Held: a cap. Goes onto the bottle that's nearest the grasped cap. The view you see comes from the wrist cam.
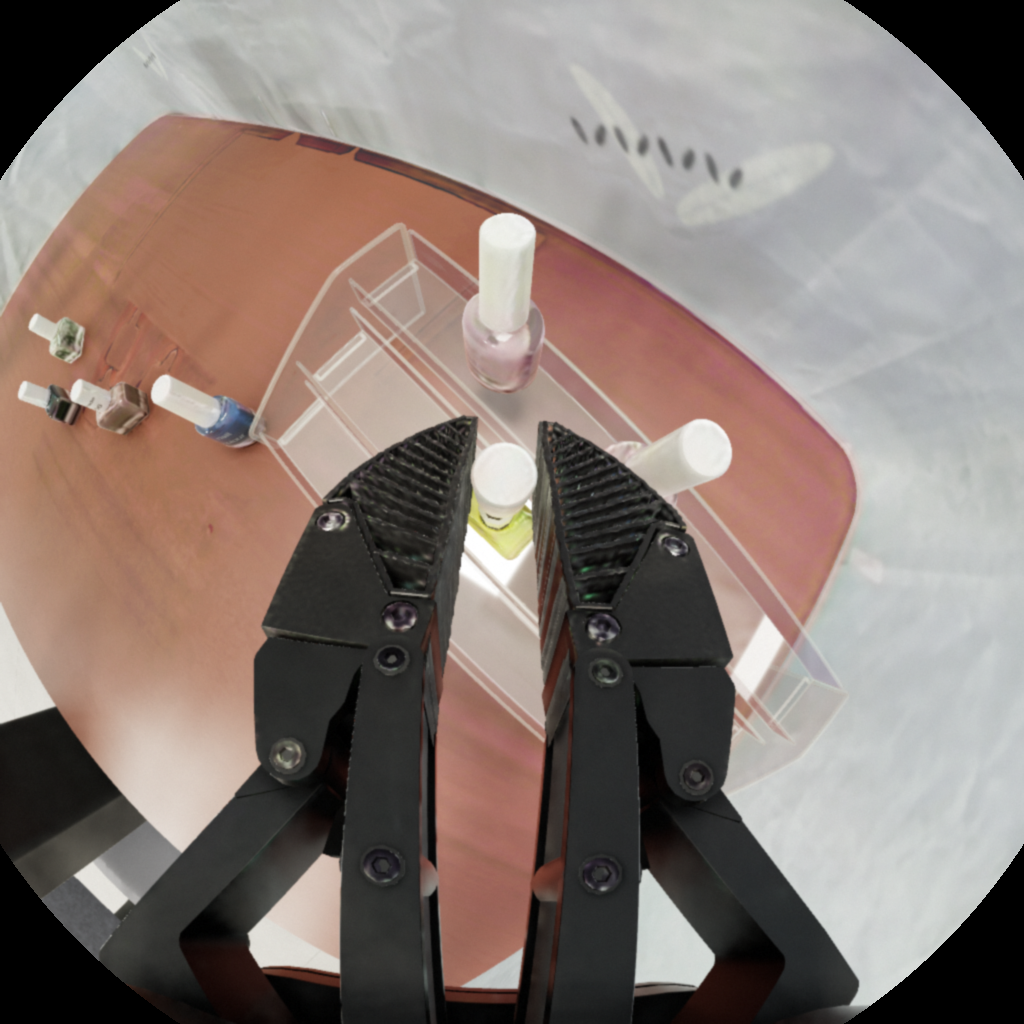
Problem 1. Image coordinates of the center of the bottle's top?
(496, 506)

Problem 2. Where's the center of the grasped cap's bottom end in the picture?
(501, 491)

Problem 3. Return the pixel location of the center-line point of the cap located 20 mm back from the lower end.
(503, 481)

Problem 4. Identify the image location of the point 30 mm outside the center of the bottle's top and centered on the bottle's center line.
(497, 494)

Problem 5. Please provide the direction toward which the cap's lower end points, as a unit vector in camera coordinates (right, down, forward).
[-0.05, 0.09, 1.00]

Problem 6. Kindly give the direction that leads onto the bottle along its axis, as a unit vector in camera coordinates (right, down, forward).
[-0.04, 0.08, 1.00]

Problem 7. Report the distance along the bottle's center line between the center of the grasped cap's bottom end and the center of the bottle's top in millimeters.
Hard to tell from nearly end-on: probably 4 to 19 mm. A look from the side would help.

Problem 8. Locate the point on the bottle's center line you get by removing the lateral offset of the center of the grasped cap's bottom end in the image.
(497, 504)

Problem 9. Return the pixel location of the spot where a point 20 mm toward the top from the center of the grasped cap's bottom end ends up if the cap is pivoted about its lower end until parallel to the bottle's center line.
(502, 481)

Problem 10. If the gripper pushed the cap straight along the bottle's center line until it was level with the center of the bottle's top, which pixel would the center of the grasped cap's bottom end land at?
(501, 494)

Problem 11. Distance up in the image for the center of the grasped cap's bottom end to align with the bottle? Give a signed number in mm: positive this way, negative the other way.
-4

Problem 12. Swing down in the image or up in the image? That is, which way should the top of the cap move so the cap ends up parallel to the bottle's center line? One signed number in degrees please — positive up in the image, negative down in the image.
0

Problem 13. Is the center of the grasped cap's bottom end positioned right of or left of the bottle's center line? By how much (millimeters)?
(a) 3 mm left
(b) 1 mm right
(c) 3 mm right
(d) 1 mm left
b

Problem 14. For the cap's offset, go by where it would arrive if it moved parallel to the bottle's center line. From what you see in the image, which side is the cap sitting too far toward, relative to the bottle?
The right
